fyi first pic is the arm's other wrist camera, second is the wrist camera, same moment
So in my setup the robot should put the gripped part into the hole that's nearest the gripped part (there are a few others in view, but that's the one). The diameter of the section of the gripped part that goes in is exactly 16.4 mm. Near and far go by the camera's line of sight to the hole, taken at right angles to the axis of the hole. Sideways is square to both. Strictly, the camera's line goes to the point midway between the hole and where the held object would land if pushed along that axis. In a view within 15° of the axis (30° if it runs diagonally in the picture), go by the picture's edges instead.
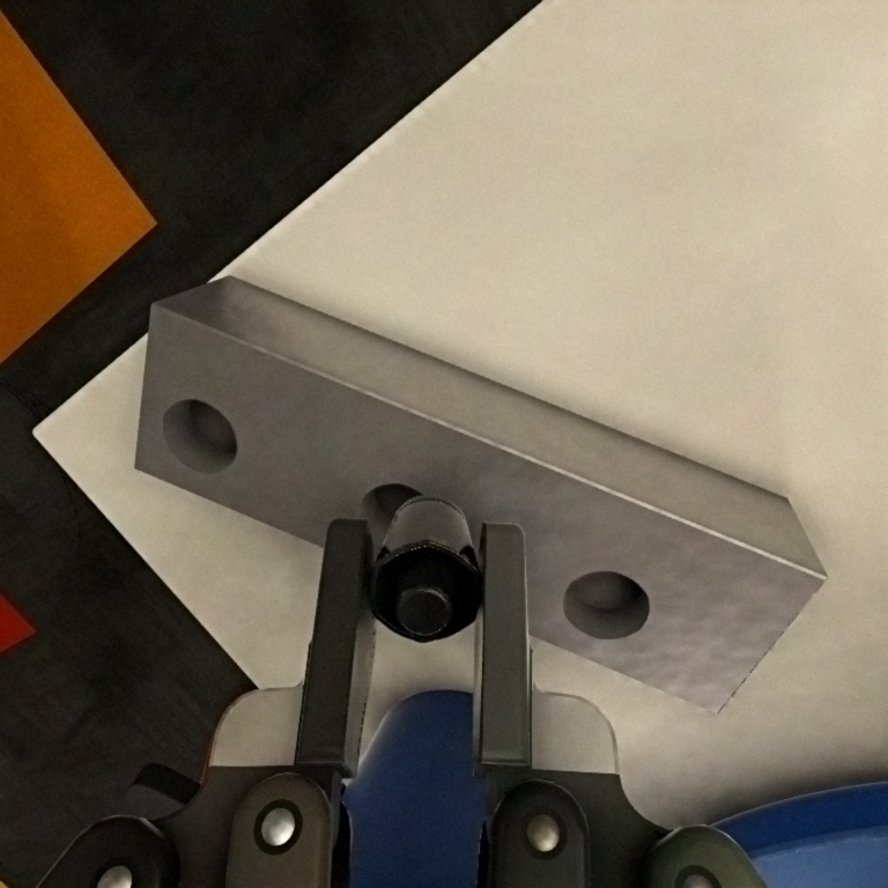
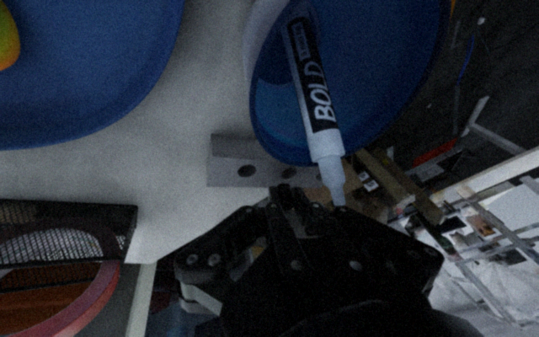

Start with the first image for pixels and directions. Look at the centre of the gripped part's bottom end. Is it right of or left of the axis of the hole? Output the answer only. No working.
right

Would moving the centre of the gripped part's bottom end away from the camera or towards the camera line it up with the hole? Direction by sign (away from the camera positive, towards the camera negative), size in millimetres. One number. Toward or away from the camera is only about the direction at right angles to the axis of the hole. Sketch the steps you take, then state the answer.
The first image: leading end at (429, 529), hole at (398, 520)
The second image: leading end at (283, 186), hole at (289, 173)
Let g be the gap along the axis, d the offset away from the first image's camera, and s the offset to the right in the first image
s ≈ 6.4 mm
In the first image it looks -1.3 mm out along the axis: 0.59 g + 0.81 d - 0.03 s = -1.3
In the second image it looks 10.2 mm out along the axis: 0.81 g - 0.41 d - 0.42 s = 10.2
Solving: g = 11.1 mm, d = -9.5 mm
Final answer: 9.5

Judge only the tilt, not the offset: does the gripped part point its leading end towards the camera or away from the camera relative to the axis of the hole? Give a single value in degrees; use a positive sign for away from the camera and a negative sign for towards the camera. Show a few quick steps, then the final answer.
Leading end at (429, 529)
20 mm back along its center line: (425, 584)
If it were straight, that would be at (400, 593)
The difference has a component of 16.7 px towards the camera
At about 4.7 px/mm, that's 16.7 / 4.7 = 3.6 mm
Its back end leans asin(3.6 / 20) = 10° that way, so its leading end points away from the camera
Final answer: 10

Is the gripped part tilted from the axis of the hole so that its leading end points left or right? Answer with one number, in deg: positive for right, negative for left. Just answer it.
-9

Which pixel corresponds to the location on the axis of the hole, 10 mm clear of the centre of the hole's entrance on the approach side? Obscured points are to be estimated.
(384, 546)

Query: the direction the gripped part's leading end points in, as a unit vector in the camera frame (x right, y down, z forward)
[0.01, -0.33, 0.94]

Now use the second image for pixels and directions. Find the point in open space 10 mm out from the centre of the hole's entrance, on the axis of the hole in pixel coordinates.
(292, 180)

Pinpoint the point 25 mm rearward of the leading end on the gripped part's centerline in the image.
(285, 209)

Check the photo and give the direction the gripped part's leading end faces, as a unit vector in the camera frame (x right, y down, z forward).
[-0.04, -0.81, 0.59]

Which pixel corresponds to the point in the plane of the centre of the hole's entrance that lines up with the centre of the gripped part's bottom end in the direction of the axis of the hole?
(280, 178)

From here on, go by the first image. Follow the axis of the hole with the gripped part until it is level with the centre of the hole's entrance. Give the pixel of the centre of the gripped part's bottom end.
(442, 500)

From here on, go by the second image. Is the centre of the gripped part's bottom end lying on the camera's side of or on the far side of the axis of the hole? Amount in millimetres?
far side, 2.4 mm

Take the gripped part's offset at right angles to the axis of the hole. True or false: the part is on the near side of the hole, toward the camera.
False
